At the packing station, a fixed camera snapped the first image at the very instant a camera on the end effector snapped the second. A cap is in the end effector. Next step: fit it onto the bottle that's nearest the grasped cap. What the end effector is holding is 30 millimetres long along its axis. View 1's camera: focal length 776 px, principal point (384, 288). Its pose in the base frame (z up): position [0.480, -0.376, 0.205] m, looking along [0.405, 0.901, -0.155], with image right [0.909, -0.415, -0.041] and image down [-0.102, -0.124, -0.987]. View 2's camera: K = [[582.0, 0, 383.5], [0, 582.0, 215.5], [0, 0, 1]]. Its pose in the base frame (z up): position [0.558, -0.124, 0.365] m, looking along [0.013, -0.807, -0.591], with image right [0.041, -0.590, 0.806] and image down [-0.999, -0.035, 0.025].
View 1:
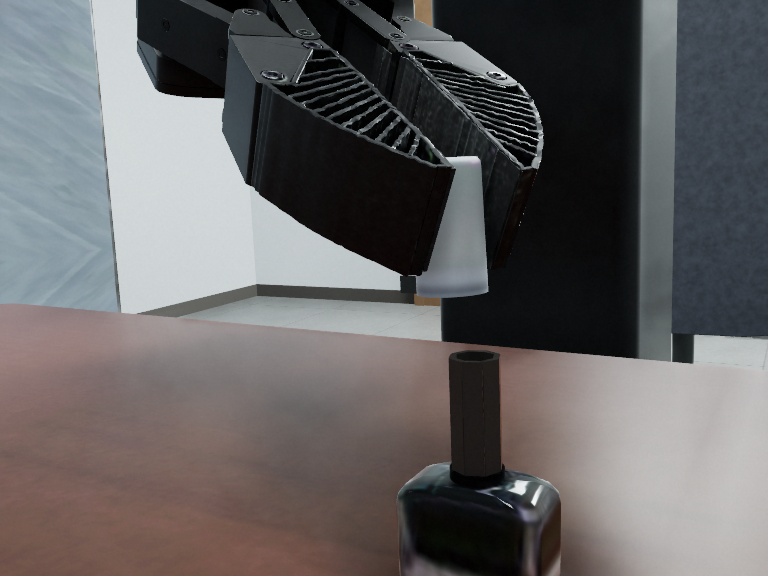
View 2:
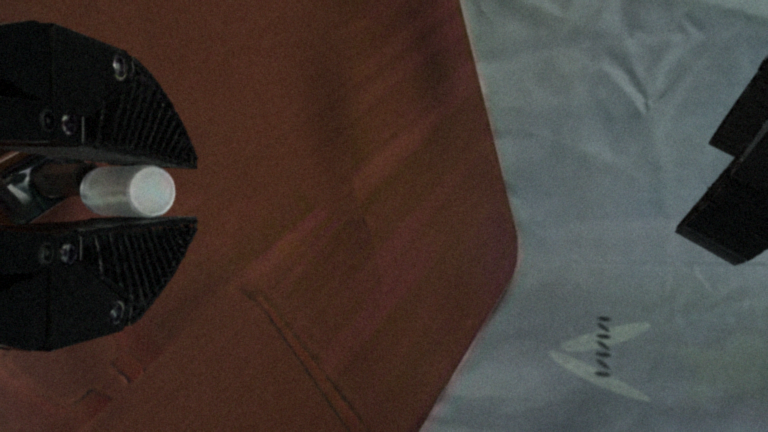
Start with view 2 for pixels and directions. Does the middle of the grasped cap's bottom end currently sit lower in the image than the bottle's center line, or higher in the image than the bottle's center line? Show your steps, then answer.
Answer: Leading end at (105, 191), bottle at (88, 179)
Gap along the axis ≈ 15.0 mm
Pushed straight on, it lands at (82, 191)
Its miss has a component of 11.7 px toward the bottom of the picture
Scale that way ≈ 2.88 px/mm
Offset = 11.7 / 2.88 = 4.1 mm
Answer: lower

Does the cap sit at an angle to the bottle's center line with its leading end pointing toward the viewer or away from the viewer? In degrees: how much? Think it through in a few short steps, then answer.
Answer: Leading end at (105, 191)
30 mm back along its center line: (153, 191)
If it were straight, that would be at (157, 191)
The difference has a component of 4.4 px toward the viewer
At about 3.03 px/mm, that's 4.4 / 3.03 = 1.5 mm
Its rear end leans asin(1.5 / 30) = 3° that way, so its leading end points away from the viewer
Answer: away, 3 degrees

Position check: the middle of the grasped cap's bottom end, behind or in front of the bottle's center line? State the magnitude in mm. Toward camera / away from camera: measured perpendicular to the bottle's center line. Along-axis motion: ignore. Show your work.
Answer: View 2: leading end at (105, 191), bottle at (88, 179)
View 1: leading end at (452, 292), bottle at (474, 356)
Let g be the gap along the axis, d the offset away from view 2's camera, and s the offset downward in view 2
s ≈ 4.1 mm
In view 2 it looks 4.7 mm out along the axis: 0.45 g + 0.89 d - 0.02 s = 4.7
In view 1 it looks 14.4 mm out along the axis: 0.97 g - 0.2 d - 0.14 s = 14.4
Solving: g = 15.0 mm, d = -2.2 mm
Answer: in front, 2.2 mm
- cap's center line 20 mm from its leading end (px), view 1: (447, 204)
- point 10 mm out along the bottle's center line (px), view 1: (473, 313)
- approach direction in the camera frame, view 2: [-0.81, -0.02, 0.59]
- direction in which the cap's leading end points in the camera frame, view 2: [-0.78, -0.03, 0.63]
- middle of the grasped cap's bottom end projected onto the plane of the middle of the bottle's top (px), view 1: (454, 357)
